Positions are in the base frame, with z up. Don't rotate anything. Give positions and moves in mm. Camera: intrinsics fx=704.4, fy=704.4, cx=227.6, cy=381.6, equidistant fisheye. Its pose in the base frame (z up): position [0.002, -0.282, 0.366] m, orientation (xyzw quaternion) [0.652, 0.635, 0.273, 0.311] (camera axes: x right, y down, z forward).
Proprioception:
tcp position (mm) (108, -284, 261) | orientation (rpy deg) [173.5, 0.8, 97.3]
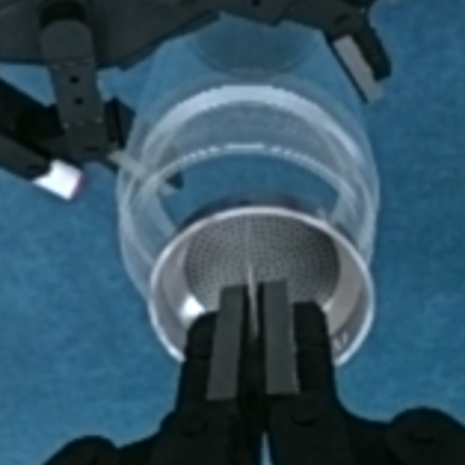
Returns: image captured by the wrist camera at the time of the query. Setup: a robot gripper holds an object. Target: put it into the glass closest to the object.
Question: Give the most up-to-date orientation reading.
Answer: [173.5, 0.8, 97.3]
